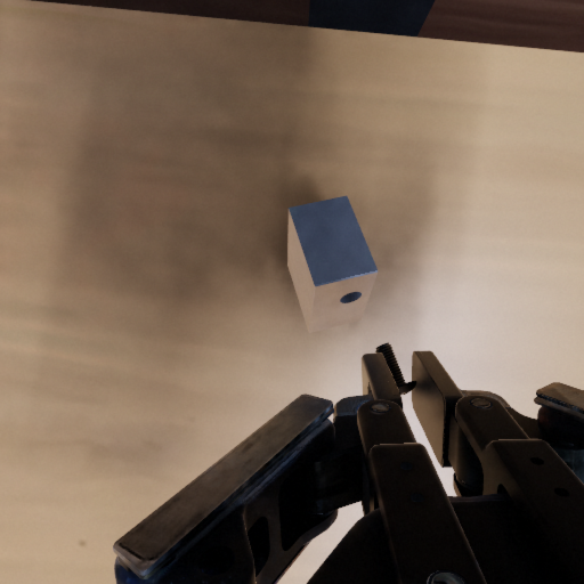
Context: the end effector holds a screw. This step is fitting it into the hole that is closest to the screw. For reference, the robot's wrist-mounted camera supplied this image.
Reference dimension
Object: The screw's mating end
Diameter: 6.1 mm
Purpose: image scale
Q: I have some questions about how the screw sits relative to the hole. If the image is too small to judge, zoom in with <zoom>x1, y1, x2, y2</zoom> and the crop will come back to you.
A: <zoom>280, 240, 470, 430</zoom>
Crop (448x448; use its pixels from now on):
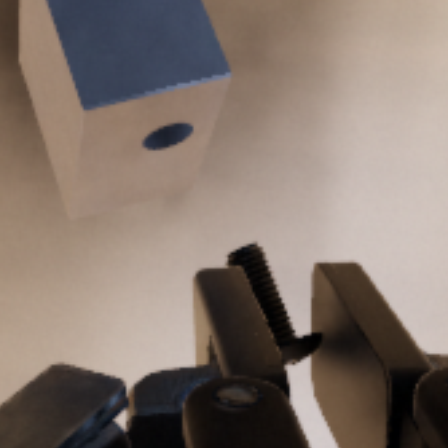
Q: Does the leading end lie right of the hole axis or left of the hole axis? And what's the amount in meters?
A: right, 0.0045 m
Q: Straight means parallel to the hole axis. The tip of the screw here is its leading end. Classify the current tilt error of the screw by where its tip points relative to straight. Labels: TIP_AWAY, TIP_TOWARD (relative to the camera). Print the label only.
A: TIP_TOWARD
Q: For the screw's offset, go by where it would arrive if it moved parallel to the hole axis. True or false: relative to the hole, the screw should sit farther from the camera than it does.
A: False
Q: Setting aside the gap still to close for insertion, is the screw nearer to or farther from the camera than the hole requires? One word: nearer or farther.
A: farther
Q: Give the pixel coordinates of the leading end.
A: x=241, y=248
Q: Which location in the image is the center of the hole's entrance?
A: x=167, y=136
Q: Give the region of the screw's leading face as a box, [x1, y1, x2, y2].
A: [222, 241, 260, 255]
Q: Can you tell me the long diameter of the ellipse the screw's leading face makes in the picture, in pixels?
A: 41 px
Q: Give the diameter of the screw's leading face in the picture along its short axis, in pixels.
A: 6 px
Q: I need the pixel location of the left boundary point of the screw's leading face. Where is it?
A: x=222, y=255
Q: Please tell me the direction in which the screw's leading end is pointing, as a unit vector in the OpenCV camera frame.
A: [-0.30, -0.90, 0.31]
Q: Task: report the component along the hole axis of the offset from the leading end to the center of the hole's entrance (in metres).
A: 0.0208 m
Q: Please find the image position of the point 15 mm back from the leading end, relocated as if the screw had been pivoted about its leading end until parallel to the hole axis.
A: x=277, y=341
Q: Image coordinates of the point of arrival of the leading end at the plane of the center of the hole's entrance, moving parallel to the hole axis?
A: x=196, y=131
